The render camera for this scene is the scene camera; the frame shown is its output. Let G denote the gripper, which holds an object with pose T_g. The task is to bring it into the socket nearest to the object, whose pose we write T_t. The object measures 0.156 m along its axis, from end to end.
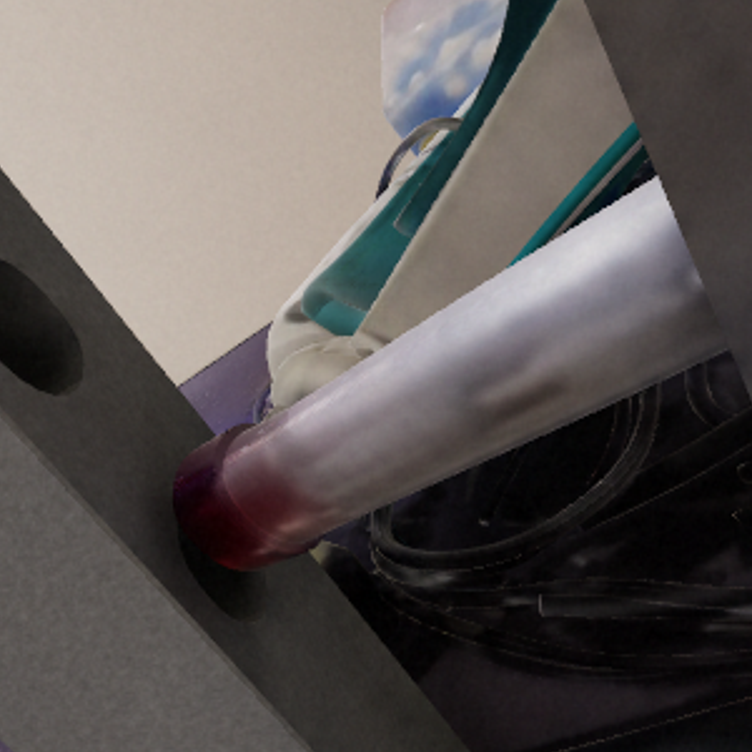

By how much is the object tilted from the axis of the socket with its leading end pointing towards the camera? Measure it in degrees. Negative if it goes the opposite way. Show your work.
If it were straight, the object would be seen about 67° from end-on
It's seen about 50° from end-on
Its rear end leans 67 - 50 = 17° closer to the camera, so its leading end points farther from the camera
Answer: -17

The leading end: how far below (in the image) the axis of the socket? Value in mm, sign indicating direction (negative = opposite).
-4.5

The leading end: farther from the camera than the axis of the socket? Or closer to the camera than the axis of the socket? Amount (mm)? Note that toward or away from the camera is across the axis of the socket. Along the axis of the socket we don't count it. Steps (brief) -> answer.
Leading end at (229, 510), socket at (224, 558)
Gap along the axis ≈ 4.3 mm
Pushed straight in, it lands at (196, 526)
Its miss has a component of 11.3 px closer to the camera
Scale that way ≈ 3.86 px/mm
Offset = 11.3 / 3.86 = 2.9 mm
Answer: Closer, 2.9 mm

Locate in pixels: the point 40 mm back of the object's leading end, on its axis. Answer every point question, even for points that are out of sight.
(601, 316)
